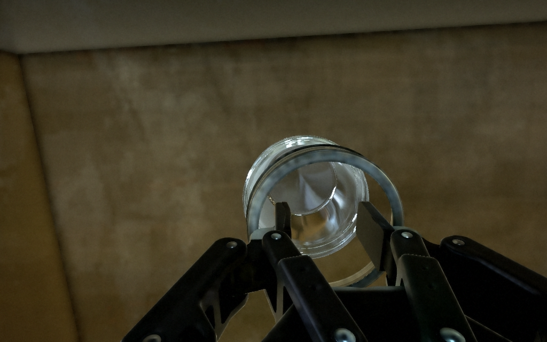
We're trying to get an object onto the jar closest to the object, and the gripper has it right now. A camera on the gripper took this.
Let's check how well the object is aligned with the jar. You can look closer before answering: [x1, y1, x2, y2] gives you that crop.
[200, 70, 440, 310]
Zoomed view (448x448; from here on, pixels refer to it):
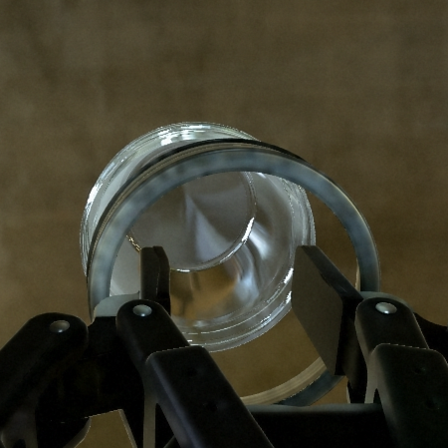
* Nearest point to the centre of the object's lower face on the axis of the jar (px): (204, 267)
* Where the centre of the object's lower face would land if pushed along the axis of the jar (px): (217, 255)
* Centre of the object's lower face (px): (224, 276)
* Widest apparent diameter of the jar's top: 235 px
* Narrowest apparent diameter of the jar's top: 221 px
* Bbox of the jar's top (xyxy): [83, 131, 315, 353]
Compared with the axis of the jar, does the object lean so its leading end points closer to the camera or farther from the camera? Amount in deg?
0°
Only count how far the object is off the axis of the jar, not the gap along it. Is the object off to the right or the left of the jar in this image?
The right
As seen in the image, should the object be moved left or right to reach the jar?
Left
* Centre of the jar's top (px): (198, 247)
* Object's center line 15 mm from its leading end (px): (234, 293)
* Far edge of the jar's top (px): (232, 349)
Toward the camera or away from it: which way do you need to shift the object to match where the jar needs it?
Toward
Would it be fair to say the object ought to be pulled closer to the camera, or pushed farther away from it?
pulled
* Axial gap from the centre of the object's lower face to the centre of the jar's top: 0.020 m
